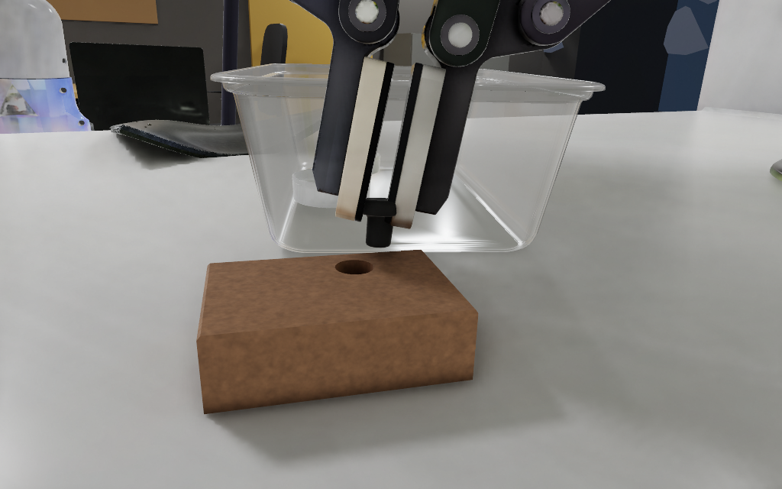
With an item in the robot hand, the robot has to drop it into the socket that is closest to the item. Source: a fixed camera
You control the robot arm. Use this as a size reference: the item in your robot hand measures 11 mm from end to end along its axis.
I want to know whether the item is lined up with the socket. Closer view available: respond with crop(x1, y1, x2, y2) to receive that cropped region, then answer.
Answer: crop(300, 180, 430, 310)
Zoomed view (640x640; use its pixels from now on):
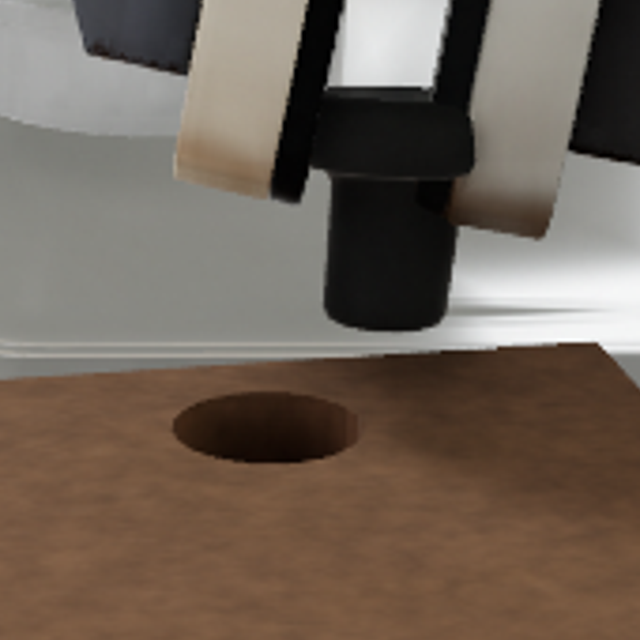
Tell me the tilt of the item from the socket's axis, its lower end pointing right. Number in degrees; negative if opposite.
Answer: -4
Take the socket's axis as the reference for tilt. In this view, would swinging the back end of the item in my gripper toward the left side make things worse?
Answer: No
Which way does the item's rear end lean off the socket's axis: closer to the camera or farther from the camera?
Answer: farther
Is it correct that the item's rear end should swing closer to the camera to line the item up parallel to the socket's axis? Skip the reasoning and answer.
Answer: yes
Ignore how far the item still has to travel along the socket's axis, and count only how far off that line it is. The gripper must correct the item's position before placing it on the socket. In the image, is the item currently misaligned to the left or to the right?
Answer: To the right
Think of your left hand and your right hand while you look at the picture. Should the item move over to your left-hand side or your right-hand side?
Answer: It should move over to the left-hand side.
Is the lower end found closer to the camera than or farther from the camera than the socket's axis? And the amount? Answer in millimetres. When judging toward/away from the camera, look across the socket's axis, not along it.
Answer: farther, 6.7 mm
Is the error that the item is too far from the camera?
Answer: Yes
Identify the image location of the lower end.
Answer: (383, 325)
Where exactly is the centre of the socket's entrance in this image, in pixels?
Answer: (269, 426)
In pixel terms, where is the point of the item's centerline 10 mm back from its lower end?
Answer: (402, 118)
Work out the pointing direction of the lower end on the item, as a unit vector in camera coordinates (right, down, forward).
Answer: [-0.09, 0.98, 0.19]
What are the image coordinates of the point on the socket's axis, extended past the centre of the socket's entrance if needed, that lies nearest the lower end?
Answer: (269, 373)
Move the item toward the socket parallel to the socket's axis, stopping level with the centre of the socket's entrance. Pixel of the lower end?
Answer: (382, 376)
